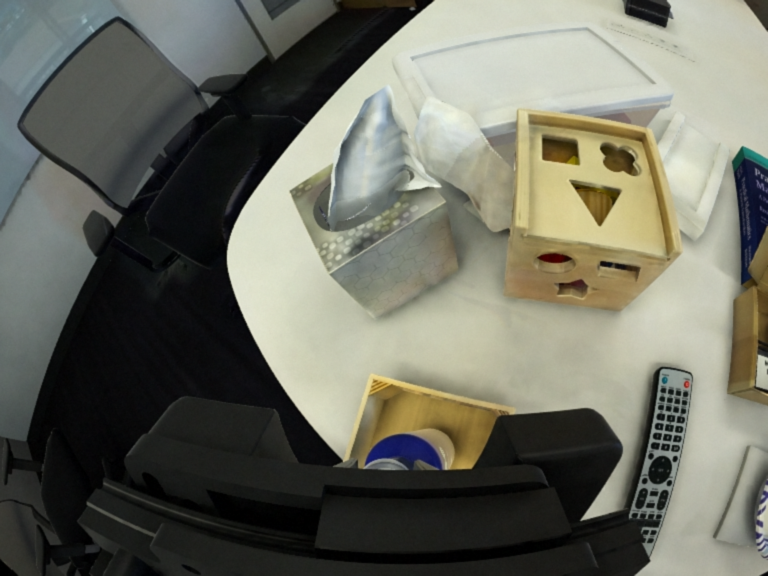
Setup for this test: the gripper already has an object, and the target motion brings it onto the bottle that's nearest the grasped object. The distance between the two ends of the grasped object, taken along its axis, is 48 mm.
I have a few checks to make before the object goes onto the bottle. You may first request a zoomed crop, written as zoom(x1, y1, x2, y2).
zoom(340, 440, 440, 540)
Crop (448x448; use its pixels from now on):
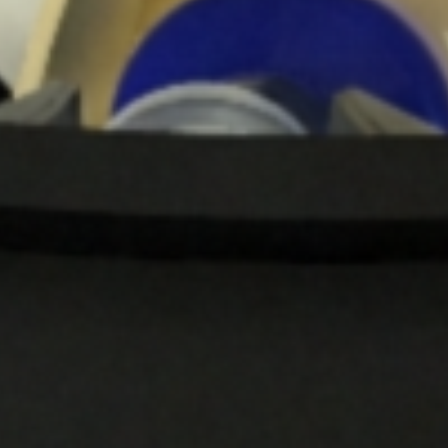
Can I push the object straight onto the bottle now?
Not yet. Swing the object's tail end 15° to the left, pivoting on its leading end. Then guide it straight on.
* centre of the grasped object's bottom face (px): (203, 202)
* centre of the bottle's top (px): (238, 173)
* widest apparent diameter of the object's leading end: 252 px
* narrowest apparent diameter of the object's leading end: 236 px
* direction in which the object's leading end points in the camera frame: [0.00, 0.40, 0.92]
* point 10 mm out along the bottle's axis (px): (218, 187)
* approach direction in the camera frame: [0.26, 0.37, 0.89]
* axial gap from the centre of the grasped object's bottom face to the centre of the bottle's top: 17.6 mm
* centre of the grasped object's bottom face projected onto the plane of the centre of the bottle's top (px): (239, 178)
